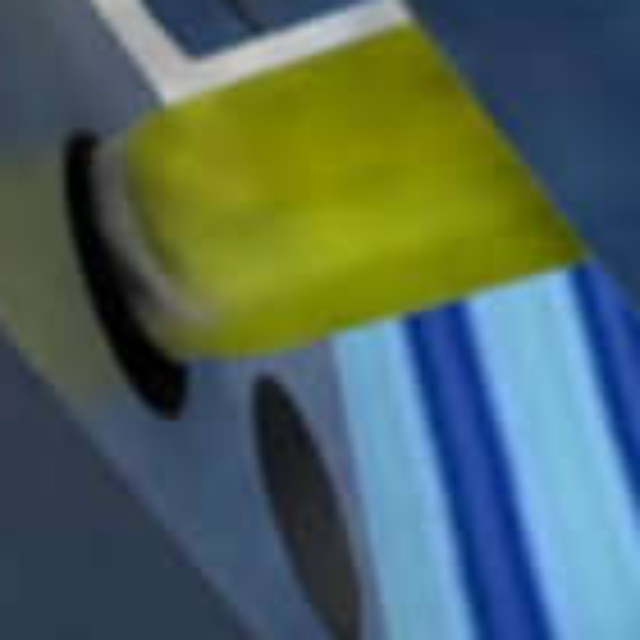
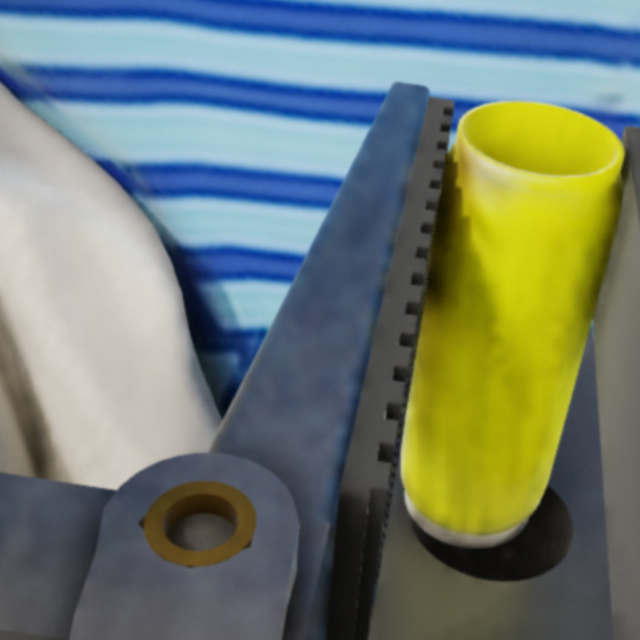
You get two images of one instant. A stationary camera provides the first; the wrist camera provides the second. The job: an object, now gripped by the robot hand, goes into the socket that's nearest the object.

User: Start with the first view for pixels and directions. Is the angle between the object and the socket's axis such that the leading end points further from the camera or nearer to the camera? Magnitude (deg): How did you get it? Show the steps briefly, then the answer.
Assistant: If it were straight, the object would be seen about 74° from end-on
It's seen about 72° from end-on
Its tail end leans 74 - 72 = 2° nearer to the camera, so its leading end points further from the camera
Answer: 2° further
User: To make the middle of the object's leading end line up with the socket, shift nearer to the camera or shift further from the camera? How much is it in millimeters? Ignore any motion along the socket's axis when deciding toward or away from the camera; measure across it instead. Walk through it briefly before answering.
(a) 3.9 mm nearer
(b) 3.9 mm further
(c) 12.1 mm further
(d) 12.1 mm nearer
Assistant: The first view: leading end at (143,250), socket at (126,272)
The second view: leading end at (467,498), socket at (491,516)
Let g be the gap along the axis, d the offset away from the first view's camera, and s the offset downward in the first view
s ≈ -1.3 mm
In the first view it looks 1.9 mm out along the axis: 0.96 g + 0.28 d = 1.9
In the second view it looks -3.8 mm across the axis (right is positive): -0.75 d + 0.66 s = -3.8
Solving: g = 0.8 mm, d = 3.9 mm
Answer: a
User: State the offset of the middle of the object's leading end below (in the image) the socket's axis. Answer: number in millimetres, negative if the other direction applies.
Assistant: -1.3
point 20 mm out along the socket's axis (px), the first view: (369,209)
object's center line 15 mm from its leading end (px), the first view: (315,195)
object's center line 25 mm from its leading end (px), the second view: (494,364)
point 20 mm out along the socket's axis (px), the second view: (515,406)
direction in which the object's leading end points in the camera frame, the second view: [-0.11, 0.80, 0.59]
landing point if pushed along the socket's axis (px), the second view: (466,502)
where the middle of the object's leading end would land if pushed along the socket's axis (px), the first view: (134,252)
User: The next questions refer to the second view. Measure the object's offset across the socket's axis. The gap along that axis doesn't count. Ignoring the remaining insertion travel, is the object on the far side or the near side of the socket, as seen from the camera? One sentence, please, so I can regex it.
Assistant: It is on the far side.
